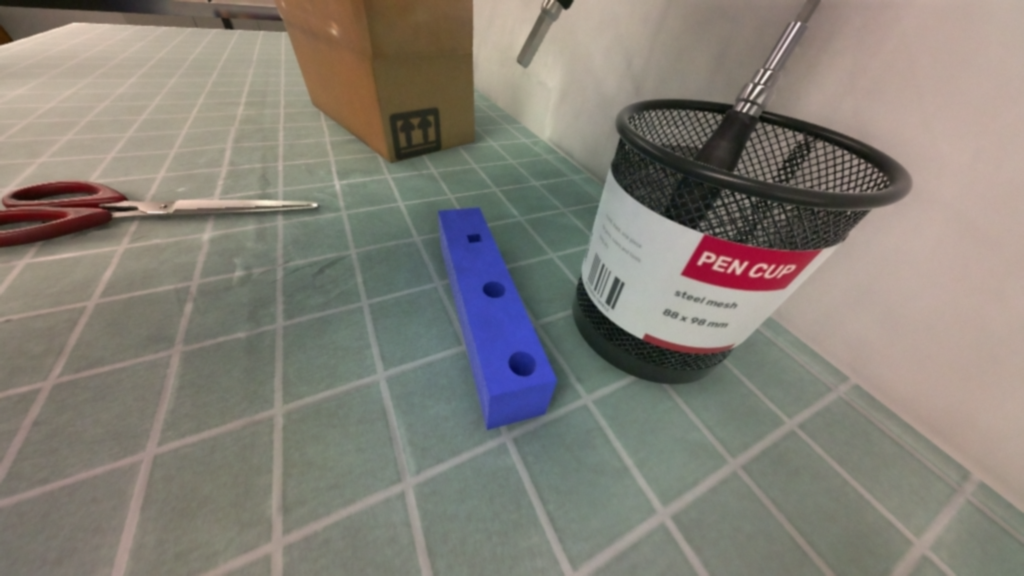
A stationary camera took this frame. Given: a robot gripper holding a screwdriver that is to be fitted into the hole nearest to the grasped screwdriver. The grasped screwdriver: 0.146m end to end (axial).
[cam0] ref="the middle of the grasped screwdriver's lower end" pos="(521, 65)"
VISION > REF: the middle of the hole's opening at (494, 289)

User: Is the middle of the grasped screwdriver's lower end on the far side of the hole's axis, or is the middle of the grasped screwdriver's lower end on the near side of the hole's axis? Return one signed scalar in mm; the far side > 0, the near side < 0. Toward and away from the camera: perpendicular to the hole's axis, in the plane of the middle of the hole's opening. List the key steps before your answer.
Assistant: Leading end at (521, 65), hole at (494, 289)
Gap along the axis ≈ 84.9 mm
Pushed straight in, it lands at (501, 284)
Its miss has a component of 5.6 px to the far side
Scale that way ≈ 1.51 px/mm
Offset = 5.6 / 1.51 = 3.7 mm
Final answer: 3.7
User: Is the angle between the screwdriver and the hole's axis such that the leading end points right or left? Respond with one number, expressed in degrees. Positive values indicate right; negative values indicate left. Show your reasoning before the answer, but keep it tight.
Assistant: Leading end at (521, 65)
10 mm back along its center line: (542, 26)
If it were straight, that would be at (525, 19)
The difference has a component of 17.6 px right
At about 3.82 px/mm, that's 17.6 / 3.82 = 4.6 mm
Its tail end leans asin(4.6 / 10) = 27° that way, so its leading end points left
Final answer: -27
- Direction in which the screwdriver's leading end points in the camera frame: [-0.54, 0.64, 0.54]
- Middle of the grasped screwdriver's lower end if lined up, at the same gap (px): (509, 66)
